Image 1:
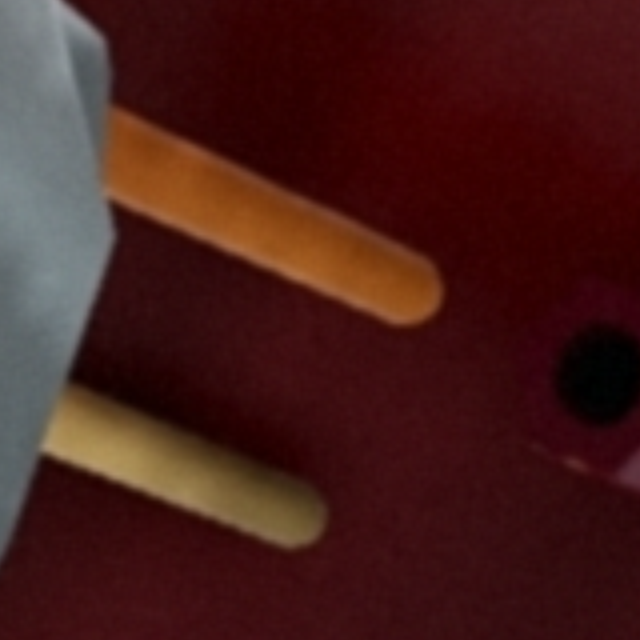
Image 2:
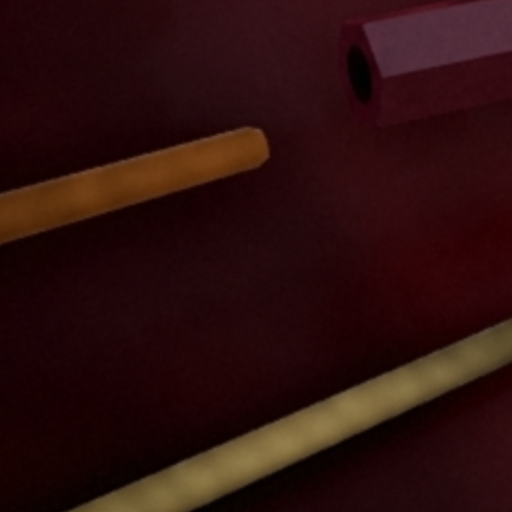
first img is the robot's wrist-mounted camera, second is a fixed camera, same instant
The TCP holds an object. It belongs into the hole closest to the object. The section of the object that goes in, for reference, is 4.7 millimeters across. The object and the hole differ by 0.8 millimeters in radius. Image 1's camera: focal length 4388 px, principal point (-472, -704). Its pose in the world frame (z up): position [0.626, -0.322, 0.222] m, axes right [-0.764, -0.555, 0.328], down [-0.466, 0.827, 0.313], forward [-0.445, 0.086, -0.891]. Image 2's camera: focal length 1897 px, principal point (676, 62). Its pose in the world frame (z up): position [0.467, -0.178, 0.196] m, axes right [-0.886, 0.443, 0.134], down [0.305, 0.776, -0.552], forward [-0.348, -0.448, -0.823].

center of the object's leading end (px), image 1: (421, 295)
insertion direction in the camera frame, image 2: [0.84, -0.19, 0.50]
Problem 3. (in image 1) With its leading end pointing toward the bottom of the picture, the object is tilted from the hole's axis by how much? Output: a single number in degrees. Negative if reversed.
0
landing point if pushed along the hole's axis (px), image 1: (514, 337)
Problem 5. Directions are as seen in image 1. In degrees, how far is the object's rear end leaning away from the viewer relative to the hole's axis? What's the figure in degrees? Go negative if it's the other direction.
5
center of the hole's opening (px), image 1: (600, 374)
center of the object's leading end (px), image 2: (263, 143)
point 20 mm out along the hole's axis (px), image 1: (414, 289)
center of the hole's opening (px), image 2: (359, 74)
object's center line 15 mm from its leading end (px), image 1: (262, 221)
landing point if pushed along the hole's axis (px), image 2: (355, 123)
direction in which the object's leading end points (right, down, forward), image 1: [0.73, 0.41, 0.55]
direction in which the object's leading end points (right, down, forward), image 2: [0.86, -0.25, 0.45]
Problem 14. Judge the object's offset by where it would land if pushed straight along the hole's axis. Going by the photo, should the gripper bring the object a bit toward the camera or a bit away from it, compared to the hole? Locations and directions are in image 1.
A bit toward the camera, 6.6 mm.
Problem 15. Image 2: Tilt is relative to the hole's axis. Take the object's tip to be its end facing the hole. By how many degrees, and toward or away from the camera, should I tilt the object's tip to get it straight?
3 degrees, away from the camera.
